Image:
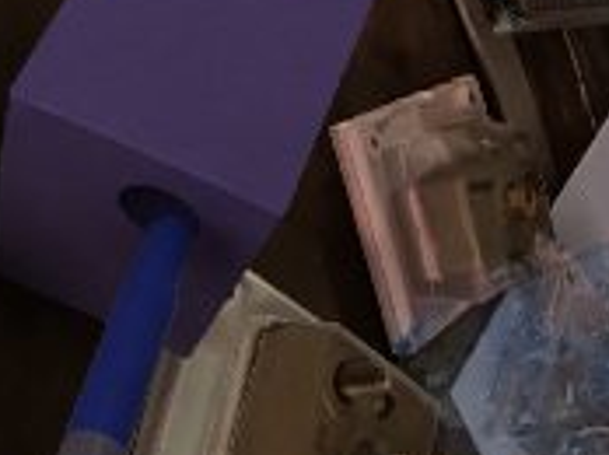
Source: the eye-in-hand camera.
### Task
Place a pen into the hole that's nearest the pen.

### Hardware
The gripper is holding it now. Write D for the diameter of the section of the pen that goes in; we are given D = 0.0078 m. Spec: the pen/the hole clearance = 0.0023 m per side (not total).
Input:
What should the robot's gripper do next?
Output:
Swing the pen's tail end 4 deg to the left and 12 deg further from the camera, pivoting on its leading end. Move the pen 3 mm to the left and 3 mm further from the camera. Then slide it straight in.

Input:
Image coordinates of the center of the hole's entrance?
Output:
[159, 213]

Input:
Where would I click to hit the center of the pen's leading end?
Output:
[173, 227]

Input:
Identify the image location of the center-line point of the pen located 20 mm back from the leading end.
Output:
[134, 338]

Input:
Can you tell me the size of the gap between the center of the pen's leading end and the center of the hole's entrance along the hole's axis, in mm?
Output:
3

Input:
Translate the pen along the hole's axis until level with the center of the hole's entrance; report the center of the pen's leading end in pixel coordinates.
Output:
[182, 209]

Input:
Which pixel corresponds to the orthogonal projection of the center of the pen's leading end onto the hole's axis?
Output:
[150, 230]

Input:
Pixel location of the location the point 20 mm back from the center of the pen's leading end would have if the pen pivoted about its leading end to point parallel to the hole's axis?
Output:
[117, 348]
